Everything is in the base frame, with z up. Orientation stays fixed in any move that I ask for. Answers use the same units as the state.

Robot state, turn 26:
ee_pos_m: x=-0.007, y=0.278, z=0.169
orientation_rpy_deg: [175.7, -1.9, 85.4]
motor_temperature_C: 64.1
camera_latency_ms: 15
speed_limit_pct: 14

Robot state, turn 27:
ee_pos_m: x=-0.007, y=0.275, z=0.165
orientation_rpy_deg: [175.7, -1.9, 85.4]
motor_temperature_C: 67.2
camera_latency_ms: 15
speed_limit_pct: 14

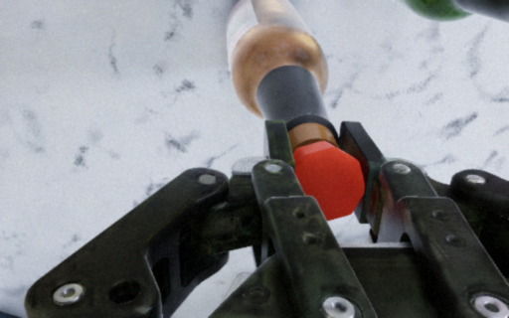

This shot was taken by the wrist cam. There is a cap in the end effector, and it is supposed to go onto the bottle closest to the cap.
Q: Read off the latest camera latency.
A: 15 ms
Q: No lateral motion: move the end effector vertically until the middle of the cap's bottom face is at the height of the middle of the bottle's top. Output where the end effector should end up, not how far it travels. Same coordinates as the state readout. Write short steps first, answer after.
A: Now at x=-0.007, y=0.275, z=0.165
Move by x=0.000, y=0.000, z=-0.008
x: -0.007 + 0.000 = -0.007
y: 0.275 + 0.000 = 0.275
z: 0.165 - 0.008 = 0.157
So: x=-0.007, y=0.275, z=0.157
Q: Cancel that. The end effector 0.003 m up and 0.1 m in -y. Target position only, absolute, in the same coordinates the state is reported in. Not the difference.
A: x=-0.007, y=0.175, z=0.168
